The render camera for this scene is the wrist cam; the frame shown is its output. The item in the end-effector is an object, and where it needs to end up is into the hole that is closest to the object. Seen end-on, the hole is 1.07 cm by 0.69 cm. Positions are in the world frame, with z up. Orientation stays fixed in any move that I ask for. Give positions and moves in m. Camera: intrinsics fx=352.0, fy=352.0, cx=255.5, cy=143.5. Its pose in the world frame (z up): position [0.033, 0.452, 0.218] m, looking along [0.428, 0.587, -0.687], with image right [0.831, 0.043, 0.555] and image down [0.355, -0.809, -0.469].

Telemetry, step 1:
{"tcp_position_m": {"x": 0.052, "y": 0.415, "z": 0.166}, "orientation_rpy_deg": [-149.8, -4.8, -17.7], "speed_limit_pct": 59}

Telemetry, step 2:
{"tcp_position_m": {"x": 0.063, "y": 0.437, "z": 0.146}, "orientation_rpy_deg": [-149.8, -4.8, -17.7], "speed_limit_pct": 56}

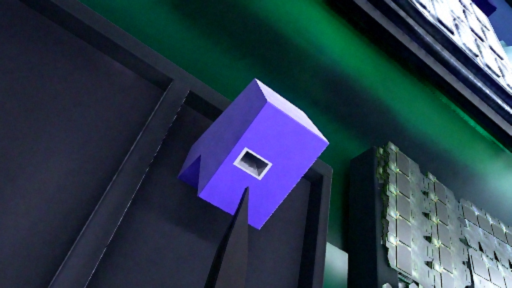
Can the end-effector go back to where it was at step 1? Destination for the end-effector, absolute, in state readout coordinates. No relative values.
{"x": 0.052, "y": 0.415, "z": 0.166}
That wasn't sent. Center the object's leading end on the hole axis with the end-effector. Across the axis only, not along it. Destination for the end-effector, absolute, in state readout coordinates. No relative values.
{"x": 0.065, "y": 0.439, "z": 0.149}
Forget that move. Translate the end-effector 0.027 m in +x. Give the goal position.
{"x": 0.090, "y": 0.437, "z": 0.146}
